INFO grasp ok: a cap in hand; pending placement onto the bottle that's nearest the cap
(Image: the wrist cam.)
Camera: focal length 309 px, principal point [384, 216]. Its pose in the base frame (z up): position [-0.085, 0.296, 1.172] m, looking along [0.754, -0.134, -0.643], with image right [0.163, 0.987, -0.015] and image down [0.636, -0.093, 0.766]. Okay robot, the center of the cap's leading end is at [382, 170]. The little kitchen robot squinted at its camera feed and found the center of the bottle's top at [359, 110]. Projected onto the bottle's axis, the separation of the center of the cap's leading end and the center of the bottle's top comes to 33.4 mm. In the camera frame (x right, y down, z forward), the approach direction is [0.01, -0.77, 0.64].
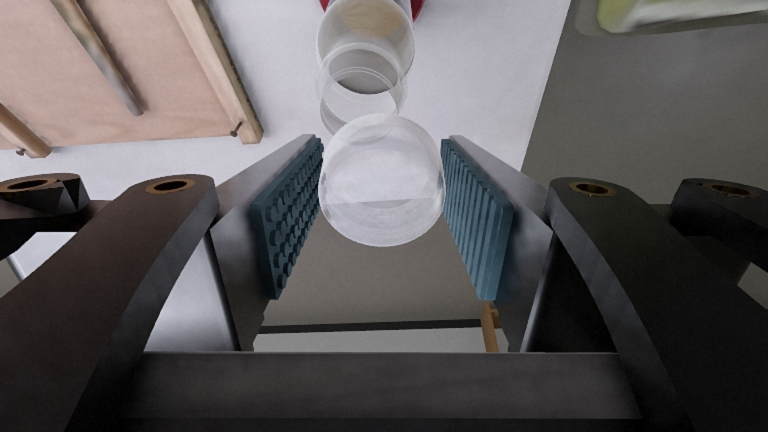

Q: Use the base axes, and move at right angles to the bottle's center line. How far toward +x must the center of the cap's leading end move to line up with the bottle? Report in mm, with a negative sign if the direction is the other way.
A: -5.1
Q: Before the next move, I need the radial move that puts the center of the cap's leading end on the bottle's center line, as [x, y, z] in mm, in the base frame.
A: [-5.1, -9.8, 0.0]
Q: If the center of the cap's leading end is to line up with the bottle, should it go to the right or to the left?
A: left
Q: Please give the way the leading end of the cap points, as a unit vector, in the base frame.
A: [0.23, -0.04, -0.97]
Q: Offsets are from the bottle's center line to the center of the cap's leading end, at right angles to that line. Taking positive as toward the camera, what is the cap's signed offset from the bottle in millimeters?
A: -2.5 mm
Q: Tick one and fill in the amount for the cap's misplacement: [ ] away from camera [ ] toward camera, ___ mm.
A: Away from camera, 2.5 mm
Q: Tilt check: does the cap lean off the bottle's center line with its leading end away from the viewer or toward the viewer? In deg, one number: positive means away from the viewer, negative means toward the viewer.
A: 14
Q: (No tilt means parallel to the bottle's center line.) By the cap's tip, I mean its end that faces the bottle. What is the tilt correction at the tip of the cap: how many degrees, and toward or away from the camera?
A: 14° toward the camera
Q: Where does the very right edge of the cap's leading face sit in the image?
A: [440, 175]
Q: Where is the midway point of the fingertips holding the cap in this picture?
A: [382, 168]
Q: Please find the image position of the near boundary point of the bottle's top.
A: [360, 71]
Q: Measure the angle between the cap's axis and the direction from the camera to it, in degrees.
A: 28
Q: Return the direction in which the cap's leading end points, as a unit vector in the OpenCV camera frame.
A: [0.01, -0.59, 0.80]
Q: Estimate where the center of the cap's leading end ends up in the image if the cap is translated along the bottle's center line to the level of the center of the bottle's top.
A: [384, 118]
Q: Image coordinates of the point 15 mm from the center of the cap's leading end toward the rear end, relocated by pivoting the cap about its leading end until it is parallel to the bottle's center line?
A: [381, 200]
